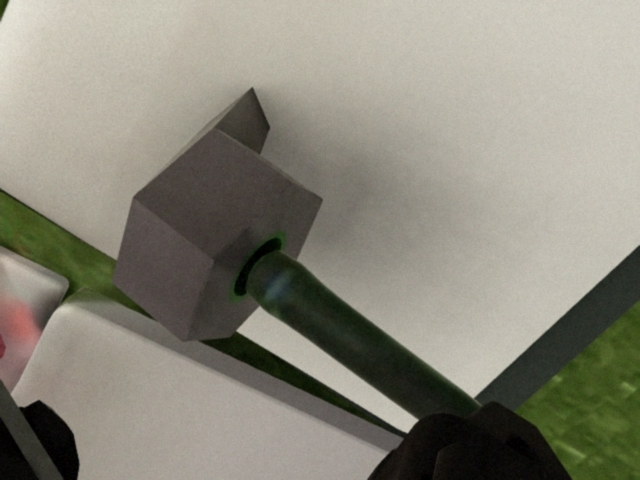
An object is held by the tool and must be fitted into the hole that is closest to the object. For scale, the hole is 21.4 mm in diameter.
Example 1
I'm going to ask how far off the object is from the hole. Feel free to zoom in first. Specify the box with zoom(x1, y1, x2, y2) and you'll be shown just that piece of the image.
zoom(180, 120, 410, 350)
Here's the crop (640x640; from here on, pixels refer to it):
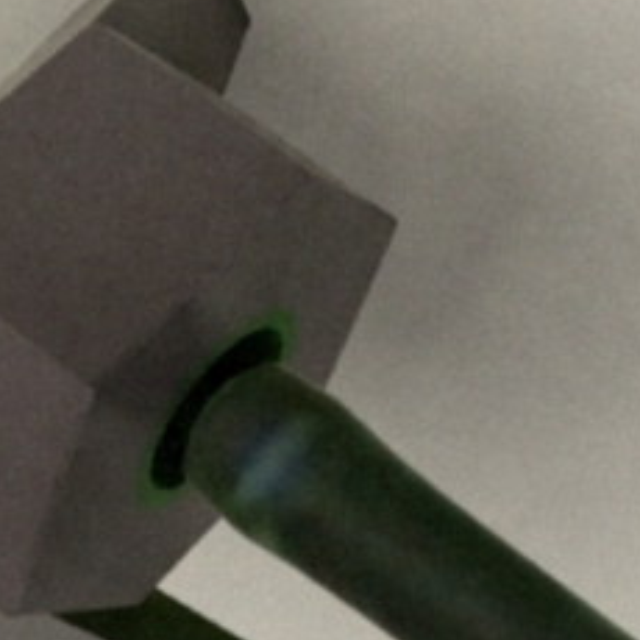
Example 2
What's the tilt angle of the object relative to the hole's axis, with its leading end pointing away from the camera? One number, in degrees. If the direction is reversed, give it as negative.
-1
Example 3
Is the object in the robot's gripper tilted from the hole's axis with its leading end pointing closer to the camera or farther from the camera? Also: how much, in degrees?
1 degree closer
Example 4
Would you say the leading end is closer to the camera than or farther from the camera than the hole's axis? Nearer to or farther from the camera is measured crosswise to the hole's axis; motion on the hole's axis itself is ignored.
closer
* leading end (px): [216, 411]
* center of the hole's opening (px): [218, 409]
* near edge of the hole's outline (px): [190, 388]
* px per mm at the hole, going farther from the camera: 3.0
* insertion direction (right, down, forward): [-0.78, -0.56, 0.28]
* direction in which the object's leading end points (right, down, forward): [-0.78, -0.56, 0.27]
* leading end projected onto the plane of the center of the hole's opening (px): [197, 395]
